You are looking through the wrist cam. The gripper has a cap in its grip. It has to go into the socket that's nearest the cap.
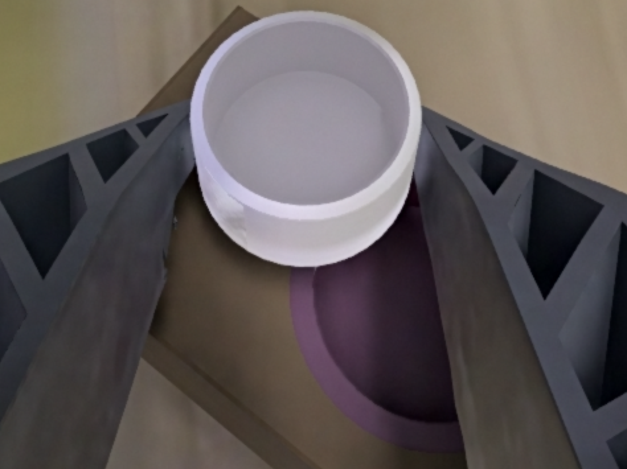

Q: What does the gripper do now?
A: Swing the cap's tail end 3° to the right, pivoting on its leading end. Move the cap 19.4 mm to the right and 6.1 mm toward the viewer. Then push it straight in.
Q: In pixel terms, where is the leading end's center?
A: (305, 160)
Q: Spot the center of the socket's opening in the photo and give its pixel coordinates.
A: (425, 291)
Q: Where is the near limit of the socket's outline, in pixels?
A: (399, 416)
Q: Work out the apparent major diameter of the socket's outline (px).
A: 248
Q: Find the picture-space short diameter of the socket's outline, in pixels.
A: 218
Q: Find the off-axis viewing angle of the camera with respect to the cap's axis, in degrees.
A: 26
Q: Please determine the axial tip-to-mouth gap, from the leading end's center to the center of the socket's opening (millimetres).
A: 12.1
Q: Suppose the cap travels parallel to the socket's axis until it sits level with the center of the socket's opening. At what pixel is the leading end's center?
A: (299, 199)
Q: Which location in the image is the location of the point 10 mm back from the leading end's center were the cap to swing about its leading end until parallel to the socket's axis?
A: (310, 122)
